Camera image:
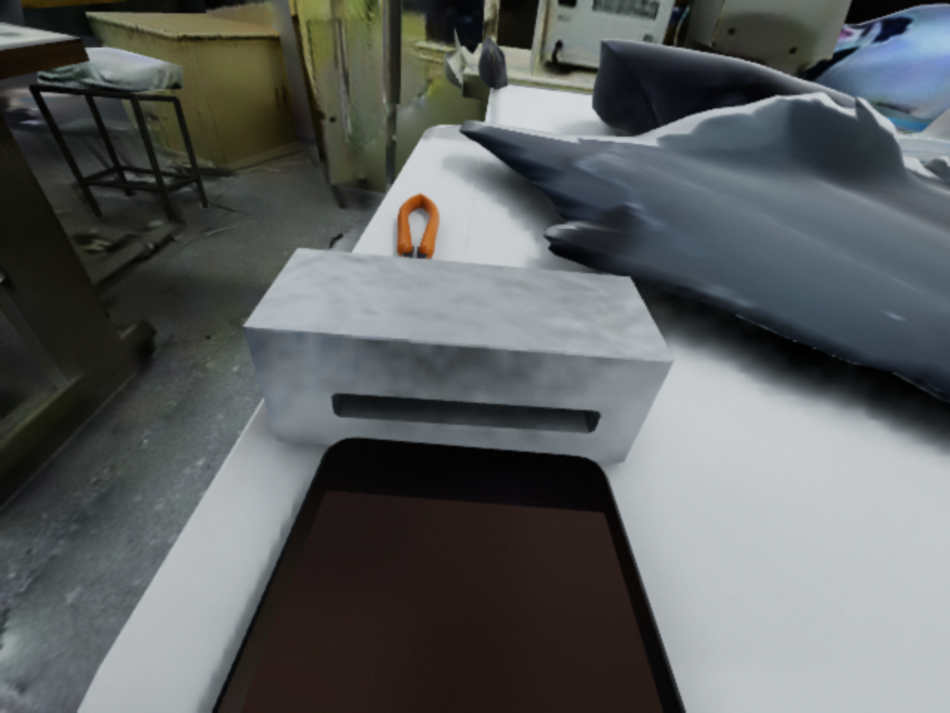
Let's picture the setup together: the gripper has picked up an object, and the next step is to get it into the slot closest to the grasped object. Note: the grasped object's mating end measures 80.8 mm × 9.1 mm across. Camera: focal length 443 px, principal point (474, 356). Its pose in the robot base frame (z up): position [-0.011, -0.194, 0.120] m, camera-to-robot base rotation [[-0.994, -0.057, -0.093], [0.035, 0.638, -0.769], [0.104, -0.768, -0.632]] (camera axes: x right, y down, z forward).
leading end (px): (467, 454)
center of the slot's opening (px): (467, 414)
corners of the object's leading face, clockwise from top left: (343, 432), (590, 453), (584, 475), (345, 455)
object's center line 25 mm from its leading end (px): (465, 523)
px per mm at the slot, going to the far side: 2.2
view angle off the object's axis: 43°
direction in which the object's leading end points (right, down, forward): [0.01, -0.51, 0.86]
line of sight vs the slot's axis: 47°
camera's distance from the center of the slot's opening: 13.8 cm
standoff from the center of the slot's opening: 9.8 mm
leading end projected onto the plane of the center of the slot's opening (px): (467, 429)
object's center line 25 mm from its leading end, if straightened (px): (466, 532)
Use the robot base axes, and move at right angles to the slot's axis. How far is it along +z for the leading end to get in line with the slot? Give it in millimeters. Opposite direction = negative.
+7.2
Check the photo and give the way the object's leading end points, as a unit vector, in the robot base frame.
[-0.06, -0.99, -0.15]
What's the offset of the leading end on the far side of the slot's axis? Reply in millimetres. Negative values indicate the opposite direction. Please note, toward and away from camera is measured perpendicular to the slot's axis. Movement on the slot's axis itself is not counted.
+7.2
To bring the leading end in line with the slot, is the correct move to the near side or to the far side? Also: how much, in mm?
7.2 mm to the near side
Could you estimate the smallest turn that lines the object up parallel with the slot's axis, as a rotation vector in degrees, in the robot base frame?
[-9, 0, 1]
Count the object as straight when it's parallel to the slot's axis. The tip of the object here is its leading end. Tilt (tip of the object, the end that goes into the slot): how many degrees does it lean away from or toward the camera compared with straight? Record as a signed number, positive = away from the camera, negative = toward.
9°
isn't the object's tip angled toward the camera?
no
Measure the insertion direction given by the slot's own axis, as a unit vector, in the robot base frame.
[-0.04, -1.00, 0.00]
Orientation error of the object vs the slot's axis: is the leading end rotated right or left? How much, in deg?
1° right
